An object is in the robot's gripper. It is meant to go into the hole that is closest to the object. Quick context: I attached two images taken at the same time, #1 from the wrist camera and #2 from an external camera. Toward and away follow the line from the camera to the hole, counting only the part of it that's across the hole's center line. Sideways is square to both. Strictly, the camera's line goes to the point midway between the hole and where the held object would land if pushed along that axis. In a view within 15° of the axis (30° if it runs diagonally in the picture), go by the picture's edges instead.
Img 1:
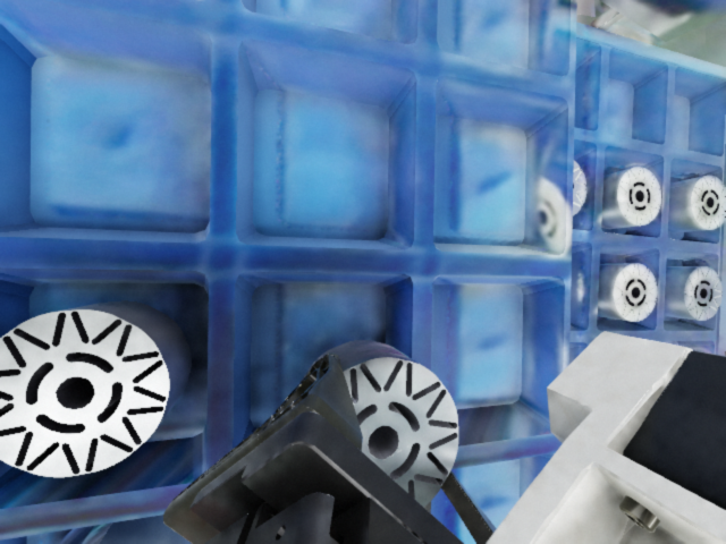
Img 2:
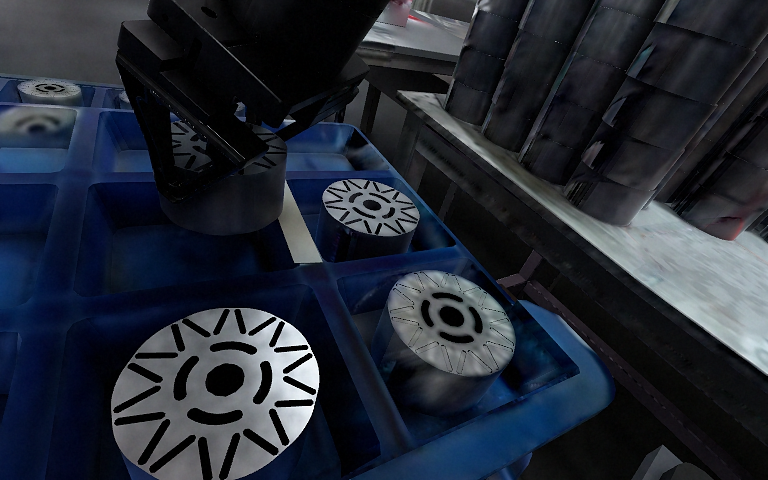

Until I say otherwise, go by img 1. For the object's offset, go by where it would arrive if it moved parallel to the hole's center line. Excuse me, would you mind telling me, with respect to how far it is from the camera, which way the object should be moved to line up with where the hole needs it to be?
Nearer the camera

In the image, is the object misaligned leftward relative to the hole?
No

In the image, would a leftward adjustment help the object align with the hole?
Yes

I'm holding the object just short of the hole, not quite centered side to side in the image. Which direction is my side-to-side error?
Rightward.
